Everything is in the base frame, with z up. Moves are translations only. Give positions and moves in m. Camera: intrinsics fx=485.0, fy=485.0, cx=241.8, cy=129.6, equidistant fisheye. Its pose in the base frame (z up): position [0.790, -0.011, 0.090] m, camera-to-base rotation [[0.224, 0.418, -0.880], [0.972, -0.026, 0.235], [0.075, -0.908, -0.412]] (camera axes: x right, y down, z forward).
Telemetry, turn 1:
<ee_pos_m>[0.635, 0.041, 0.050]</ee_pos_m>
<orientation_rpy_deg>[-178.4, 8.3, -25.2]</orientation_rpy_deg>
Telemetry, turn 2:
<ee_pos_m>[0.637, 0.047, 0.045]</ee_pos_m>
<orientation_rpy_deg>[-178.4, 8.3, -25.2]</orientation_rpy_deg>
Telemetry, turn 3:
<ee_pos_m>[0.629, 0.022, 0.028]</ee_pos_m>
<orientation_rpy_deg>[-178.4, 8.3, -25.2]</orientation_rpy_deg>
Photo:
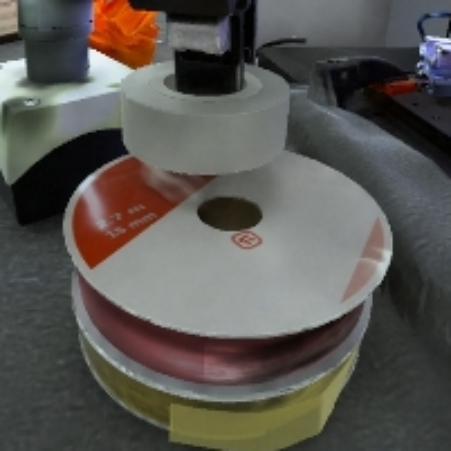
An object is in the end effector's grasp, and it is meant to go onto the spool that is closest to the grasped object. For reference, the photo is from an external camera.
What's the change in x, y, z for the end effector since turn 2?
[-0.008, -0.025, -0.017]

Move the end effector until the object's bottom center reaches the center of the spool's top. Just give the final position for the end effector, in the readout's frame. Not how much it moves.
[0.655, 0.026, 0.015]
